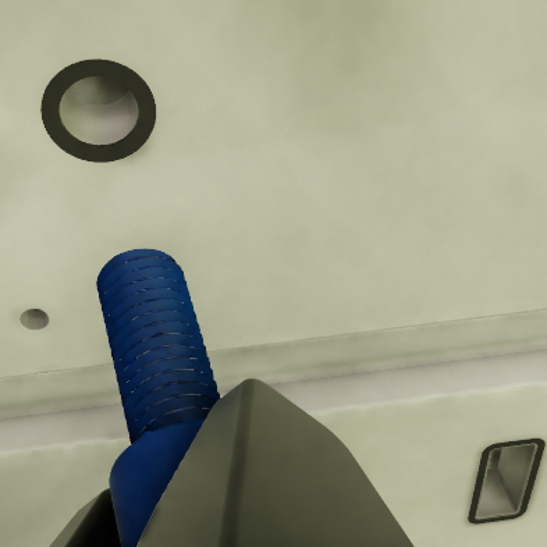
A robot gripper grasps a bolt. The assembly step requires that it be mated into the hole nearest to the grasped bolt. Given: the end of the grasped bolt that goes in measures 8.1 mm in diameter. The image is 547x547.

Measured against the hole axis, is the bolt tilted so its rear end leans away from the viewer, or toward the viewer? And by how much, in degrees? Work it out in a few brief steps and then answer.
If it were straight, the bolt would be seen about 39° from end-on
It's seen about 48° from end-on
Its rear end leans 48 - 39 = 9° away from the viewer, so its leading end points toward the viewer
Answer: 9° away
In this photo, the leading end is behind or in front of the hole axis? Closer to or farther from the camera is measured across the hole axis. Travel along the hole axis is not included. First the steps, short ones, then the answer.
Leading end at [140, 279], hole at [99, 113]
Gap along the axis ≈ 28.0 mm
Pushed straight in, it lands at [126, 124]
Its miss has a component of 12.8 px away from the viewer
Scale that way ≈ 8.01 px/mm
Offset = 12.8 / 8.01 = 1.6 mm
Answer: behind
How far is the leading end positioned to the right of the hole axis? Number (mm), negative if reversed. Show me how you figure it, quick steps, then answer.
Leading end at [140, 279], hole at [99, 113]
Gap along the axis ≈ 28.0 mm
Pushed straight in, it lands at [126, 124]
Its miss has a component of 25.9 px to the right
Scale that way ≈ 8.92 px/mm
Offset = 25.9 / 8.92 = 2.9 mm
Answer: +2.9
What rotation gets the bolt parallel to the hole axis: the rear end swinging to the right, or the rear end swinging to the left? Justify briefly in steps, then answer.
Leading end at [140, 279]
10 mm back along its center line: [161, 362]
If it were straight, that would be at [146, 353]
The difference has a component of 14.3 px to the right
At about 11.73 px/mm, that's 14.3 / 11.73 = 1.2 mm
Its rear end leans asin(1.2 / 10) = 7° that way, so its leading end points to the left
Answer: left
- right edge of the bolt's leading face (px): [183, 272]
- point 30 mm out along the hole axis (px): [107, 281]
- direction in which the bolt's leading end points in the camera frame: [-0.25, -0.78, 0.57]
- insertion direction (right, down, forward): [-0.14, -0.70, 0.70]
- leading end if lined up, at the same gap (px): [107, 267]
